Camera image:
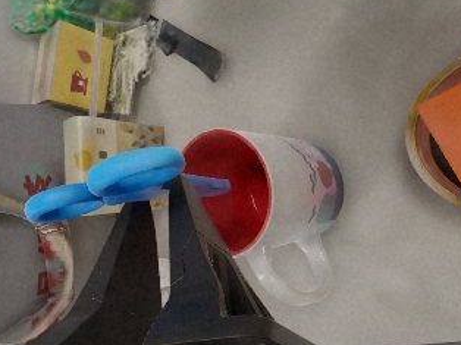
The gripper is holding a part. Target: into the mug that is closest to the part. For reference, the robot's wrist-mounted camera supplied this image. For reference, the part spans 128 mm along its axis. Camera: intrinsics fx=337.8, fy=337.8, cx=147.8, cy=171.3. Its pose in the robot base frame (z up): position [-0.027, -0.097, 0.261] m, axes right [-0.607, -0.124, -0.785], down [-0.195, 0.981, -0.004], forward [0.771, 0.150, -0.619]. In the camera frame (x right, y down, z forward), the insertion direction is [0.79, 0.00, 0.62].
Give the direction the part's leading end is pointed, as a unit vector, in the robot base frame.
[0.27, 0.10, -0.96]

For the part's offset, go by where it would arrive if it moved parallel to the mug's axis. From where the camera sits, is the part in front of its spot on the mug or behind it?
in front

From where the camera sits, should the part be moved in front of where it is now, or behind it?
behind

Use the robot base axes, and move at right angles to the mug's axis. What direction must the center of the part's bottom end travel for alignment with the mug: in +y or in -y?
+y

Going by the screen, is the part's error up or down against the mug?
The error is up on the screen.

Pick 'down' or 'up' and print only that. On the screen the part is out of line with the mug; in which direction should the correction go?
down

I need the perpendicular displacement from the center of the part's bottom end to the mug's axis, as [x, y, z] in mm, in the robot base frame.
[7.6, 5.1, 0.0]

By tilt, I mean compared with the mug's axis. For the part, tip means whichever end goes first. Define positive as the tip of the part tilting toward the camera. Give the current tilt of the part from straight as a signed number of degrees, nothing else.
-17

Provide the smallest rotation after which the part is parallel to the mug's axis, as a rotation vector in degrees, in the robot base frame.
[-6, 16, 0]
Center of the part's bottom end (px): (223, 188)
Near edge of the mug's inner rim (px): (268, 190)
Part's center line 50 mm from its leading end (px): (184, 187)
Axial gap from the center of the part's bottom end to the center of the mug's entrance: 0.7 mm
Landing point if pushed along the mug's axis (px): (224, 188)
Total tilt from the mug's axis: 17 degrees
